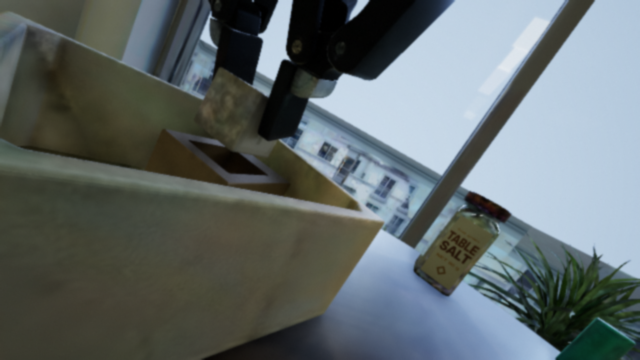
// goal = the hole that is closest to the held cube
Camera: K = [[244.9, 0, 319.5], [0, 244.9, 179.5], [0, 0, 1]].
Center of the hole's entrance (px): [231, 158]
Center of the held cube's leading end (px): [232, 141]
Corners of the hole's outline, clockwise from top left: [187, 139], [232, 148], [268, 175], [228, 173]
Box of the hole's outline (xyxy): [187, 139, 268, 175]
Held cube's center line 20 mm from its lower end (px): [250, 108]
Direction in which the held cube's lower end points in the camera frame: [-0.53, 0.83, 0.19]
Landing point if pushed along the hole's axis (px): [225, 154]
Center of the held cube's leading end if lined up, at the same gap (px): [238, 144]
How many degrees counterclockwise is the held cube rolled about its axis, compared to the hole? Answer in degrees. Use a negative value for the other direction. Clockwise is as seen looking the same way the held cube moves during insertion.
+1
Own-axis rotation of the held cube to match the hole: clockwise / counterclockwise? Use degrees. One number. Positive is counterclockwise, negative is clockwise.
-1
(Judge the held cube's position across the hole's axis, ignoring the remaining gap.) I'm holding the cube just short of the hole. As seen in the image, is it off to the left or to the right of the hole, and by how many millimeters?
To the left, 3 mm
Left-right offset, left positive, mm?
3 mm
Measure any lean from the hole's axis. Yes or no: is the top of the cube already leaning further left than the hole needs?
no
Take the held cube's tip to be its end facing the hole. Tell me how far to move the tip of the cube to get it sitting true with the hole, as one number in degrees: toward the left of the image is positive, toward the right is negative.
-2°
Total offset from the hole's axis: 4 mm
